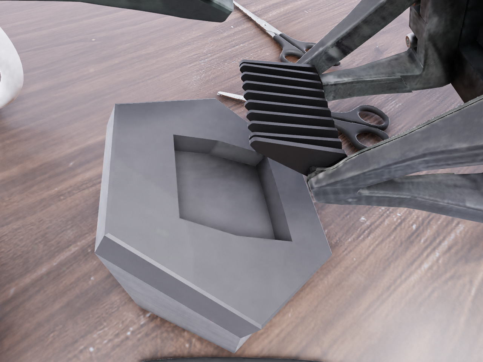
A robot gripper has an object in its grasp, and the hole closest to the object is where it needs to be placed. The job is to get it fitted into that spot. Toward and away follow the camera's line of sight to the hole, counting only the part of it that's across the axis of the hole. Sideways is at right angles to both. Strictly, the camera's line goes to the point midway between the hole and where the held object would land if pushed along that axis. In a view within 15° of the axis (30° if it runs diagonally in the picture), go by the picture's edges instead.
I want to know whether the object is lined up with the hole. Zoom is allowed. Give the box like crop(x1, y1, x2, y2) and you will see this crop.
crop(130, 50, 410, 330)
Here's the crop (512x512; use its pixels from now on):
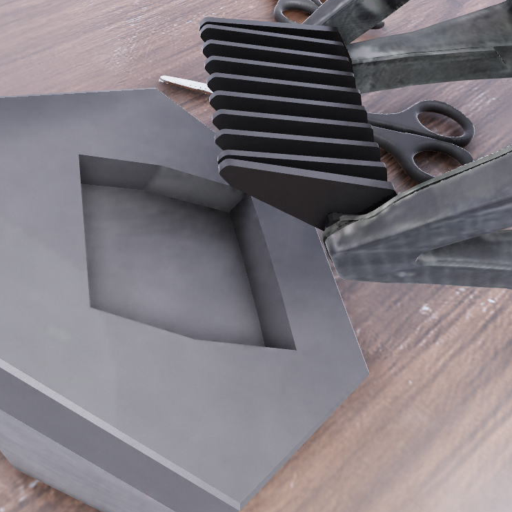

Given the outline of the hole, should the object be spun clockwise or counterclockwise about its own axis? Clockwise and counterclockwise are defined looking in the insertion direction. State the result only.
counterclockwise

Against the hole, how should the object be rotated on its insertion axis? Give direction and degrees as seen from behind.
Anticlockwise 3°

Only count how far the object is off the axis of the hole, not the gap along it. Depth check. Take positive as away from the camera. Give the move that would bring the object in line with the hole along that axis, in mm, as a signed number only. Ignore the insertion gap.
-4

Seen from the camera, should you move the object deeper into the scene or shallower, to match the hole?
Shallower

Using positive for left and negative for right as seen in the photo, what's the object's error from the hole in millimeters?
-2 mm

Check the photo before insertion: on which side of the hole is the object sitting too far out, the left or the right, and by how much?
The right, 2 mm

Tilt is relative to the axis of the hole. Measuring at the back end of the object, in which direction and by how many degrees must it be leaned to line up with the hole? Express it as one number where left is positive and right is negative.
+9°
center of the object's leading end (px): [291, 149]
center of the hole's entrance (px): [188, 245]
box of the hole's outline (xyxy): [77, 140, 298, 350]
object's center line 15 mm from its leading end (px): [346, 109]
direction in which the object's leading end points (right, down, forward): [-0.65, 0.46, 0.60]
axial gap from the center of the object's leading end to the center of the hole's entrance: 37 mm
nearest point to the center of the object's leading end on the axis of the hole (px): [278, 150]
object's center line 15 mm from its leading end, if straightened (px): [338, 101]
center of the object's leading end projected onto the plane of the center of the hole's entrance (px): [201, 243]
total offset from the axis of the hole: 5 mm
